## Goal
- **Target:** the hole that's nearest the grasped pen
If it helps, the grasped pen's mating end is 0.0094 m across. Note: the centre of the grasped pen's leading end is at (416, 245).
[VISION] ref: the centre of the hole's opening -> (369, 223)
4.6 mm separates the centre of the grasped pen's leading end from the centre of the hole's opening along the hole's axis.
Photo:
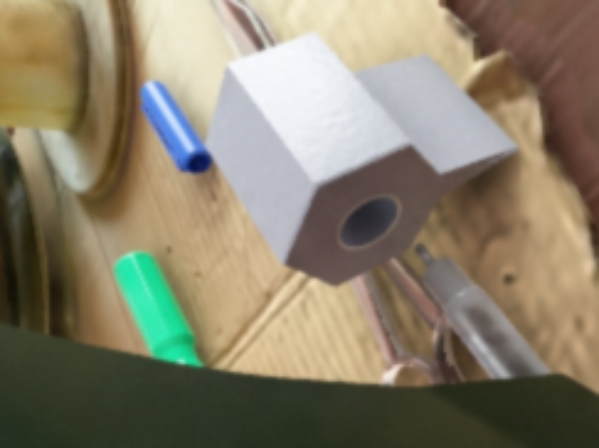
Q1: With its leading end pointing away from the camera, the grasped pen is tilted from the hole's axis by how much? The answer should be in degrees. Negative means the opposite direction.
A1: 0
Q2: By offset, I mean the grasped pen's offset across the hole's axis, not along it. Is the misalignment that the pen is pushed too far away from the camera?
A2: Yes
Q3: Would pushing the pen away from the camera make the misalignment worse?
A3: Yes
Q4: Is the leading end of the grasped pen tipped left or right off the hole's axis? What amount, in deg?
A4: 0°
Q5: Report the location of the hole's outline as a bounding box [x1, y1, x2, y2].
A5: [340, 197, 397, 247]
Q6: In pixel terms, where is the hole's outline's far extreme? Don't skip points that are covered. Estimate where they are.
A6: (380, 236)
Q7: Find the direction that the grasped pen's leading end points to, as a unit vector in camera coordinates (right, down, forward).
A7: [-0.55, -0.73, 0.41]
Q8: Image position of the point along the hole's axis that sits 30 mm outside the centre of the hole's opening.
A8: (456, 337)
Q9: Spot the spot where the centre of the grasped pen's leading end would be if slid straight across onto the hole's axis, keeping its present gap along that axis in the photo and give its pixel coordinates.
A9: (381, 238)
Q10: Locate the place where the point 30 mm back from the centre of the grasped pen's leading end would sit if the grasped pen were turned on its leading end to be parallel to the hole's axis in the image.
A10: (502, 353)
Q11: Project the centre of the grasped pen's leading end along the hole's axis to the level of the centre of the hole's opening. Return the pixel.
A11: (405, 230)
